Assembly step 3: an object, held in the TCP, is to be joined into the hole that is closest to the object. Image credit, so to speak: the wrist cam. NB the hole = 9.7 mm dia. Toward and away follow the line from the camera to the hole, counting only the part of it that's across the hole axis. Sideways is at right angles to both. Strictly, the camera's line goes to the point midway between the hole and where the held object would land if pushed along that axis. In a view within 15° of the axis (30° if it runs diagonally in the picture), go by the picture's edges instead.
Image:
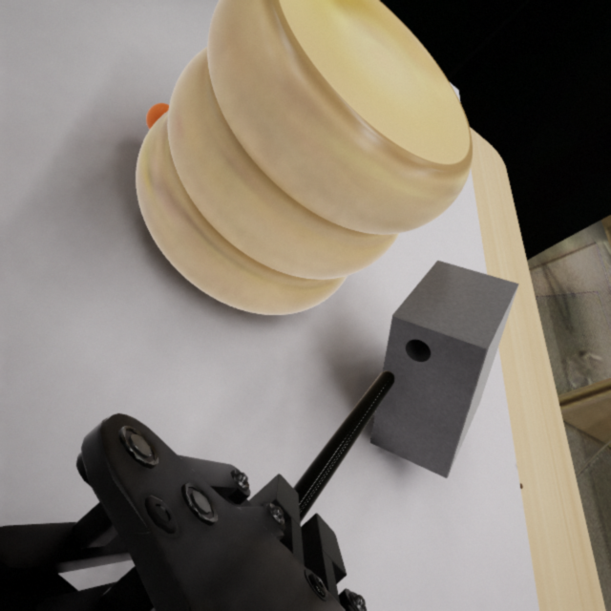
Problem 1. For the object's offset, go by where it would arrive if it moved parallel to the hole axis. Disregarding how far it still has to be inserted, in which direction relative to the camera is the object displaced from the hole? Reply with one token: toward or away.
away

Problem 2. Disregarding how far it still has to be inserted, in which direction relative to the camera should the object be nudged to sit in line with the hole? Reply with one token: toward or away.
toward

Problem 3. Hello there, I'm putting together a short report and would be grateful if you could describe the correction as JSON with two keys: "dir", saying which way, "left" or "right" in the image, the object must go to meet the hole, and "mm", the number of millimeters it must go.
{"dir": "right", "mm": 3.4}

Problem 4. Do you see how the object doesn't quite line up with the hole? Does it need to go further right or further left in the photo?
It needs to go further right.

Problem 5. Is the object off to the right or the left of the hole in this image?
The left
